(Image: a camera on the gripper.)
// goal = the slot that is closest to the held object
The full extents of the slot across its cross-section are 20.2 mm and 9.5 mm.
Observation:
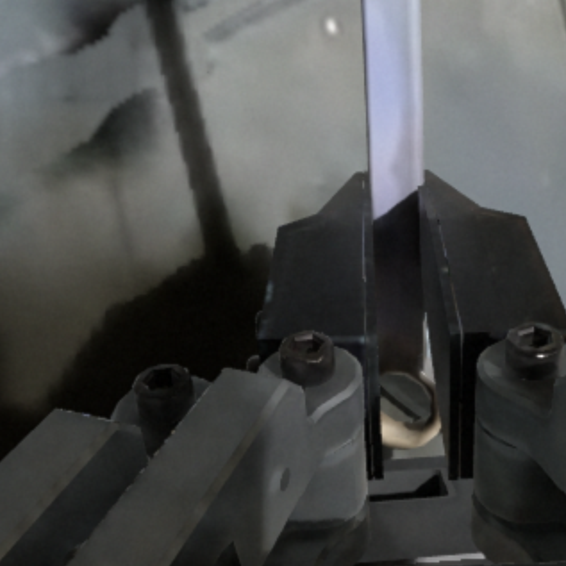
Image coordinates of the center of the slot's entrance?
[387, 486]
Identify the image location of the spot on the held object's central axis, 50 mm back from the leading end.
[393, 154]
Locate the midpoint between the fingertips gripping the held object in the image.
[391, 182]
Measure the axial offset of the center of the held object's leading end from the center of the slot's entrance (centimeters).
0.87 cm
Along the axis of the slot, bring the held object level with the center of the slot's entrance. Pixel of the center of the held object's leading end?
[402, 486]
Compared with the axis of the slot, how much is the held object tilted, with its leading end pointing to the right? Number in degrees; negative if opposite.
0
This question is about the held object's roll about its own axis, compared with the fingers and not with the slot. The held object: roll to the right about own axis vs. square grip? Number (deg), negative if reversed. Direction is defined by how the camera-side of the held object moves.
-16
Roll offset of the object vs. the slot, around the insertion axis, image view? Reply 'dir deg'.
cw 21
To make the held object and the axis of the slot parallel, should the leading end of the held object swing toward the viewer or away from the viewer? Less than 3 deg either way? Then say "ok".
ok
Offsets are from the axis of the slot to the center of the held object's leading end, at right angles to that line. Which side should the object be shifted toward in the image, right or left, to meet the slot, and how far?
Left, 2.5 mm
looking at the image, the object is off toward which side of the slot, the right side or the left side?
the right side
